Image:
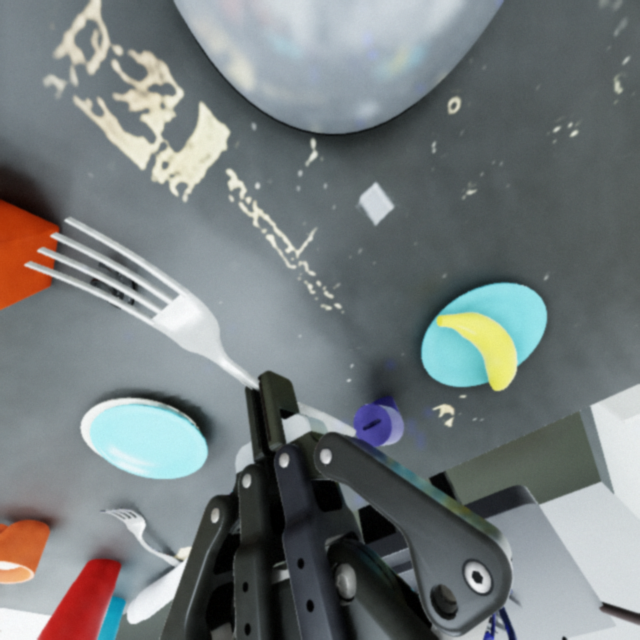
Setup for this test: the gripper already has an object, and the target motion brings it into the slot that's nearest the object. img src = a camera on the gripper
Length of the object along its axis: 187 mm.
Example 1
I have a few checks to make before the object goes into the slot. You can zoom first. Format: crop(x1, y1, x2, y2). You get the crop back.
crop(290, 400, 400, 510)
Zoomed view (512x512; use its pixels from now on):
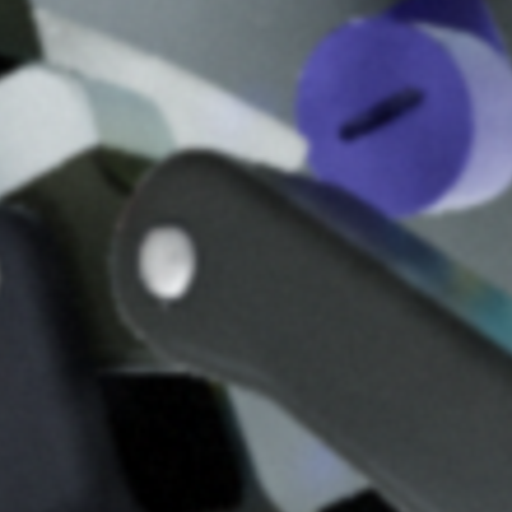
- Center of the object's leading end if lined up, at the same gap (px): (335, 113)
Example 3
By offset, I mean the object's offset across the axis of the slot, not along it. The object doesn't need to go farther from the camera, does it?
No, it doesn't.
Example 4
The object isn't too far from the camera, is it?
Yes, it is.
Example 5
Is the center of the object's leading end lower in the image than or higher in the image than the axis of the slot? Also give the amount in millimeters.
8 mm lower
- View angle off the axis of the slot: 20°
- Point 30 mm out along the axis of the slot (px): (308, 112)
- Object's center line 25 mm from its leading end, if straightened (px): (204, 178)
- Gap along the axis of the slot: 19 mm
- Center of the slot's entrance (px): (379, 114)
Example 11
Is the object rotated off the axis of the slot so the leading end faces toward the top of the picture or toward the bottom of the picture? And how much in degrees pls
18° down
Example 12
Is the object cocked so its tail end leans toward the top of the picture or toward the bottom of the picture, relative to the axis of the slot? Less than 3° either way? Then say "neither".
Up
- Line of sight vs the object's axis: 34°
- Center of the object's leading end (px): (279, 173)
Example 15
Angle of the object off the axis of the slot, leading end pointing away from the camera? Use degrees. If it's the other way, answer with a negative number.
-6
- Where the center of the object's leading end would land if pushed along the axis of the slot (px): (327, 169)
